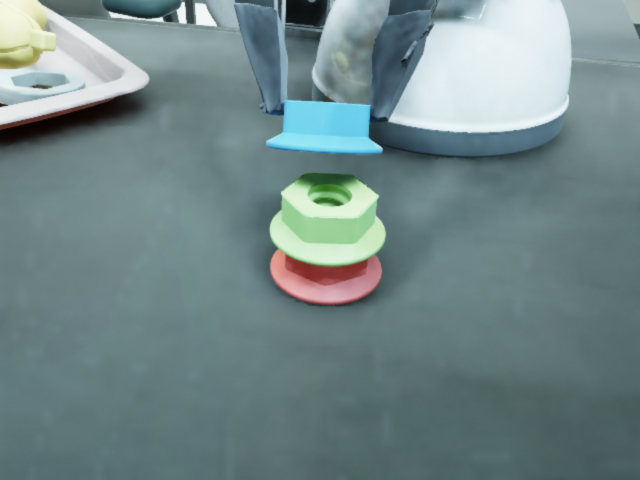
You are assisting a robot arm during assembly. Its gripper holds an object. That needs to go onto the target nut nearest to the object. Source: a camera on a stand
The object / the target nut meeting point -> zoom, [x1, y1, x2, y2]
[210, 70, 430, 290]
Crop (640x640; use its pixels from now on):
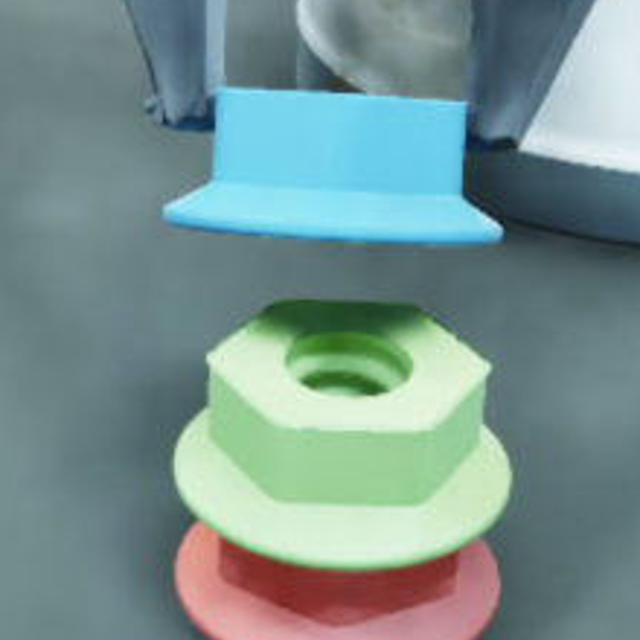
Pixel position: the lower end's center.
(331, 232)
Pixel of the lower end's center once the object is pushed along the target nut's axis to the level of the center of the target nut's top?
(328, 297)
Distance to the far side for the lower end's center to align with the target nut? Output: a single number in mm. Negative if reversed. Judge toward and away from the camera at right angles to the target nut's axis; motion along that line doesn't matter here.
-13
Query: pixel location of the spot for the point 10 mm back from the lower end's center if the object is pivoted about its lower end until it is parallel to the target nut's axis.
(337, 140)
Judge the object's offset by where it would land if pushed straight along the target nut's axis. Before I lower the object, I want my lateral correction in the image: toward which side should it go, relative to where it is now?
The right.
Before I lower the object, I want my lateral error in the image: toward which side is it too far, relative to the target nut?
The left.
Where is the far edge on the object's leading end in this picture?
(333, 224)
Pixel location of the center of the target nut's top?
(348, 360)
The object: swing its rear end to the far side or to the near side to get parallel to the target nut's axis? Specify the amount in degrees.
23 deg to the near side
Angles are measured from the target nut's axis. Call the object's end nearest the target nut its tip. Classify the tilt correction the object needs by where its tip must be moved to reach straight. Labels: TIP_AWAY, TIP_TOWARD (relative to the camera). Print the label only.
TIP_AWAY
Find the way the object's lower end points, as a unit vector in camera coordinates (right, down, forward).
[-0.06, 0.98, 0.20]
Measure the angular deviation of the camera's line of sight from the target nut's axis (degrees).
60
